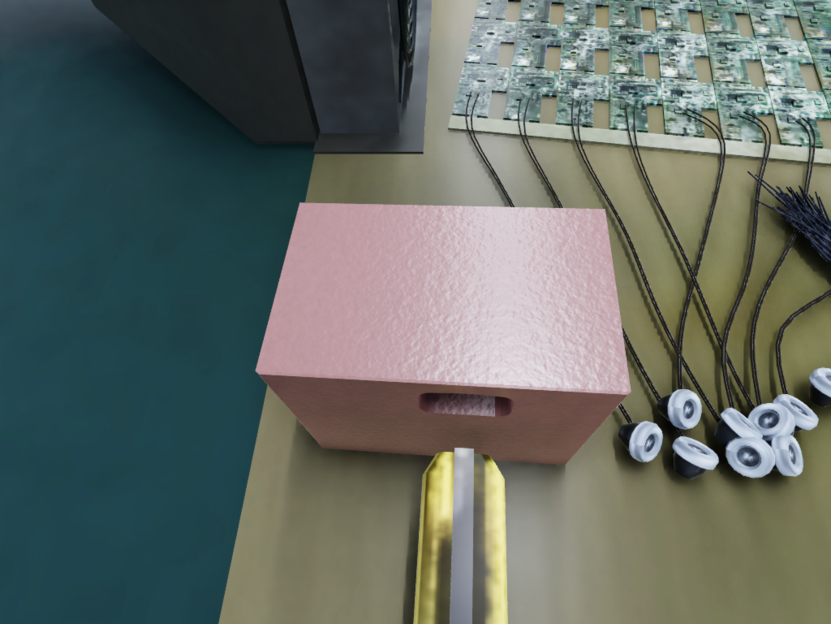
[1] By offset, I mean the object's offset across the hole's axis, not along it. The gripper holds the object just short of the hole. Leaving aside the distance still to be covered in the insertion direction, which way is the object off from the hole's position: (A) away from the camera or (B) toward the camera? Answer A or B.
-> A
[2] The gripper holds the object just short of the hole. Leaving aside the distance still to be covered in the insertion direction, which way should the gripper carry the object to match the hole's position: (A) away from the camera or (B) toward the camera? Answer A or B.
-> B
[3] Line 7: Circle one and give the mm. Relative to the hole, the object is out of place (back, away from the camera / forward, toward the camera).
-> Back, away from the camera, 10.2 mm
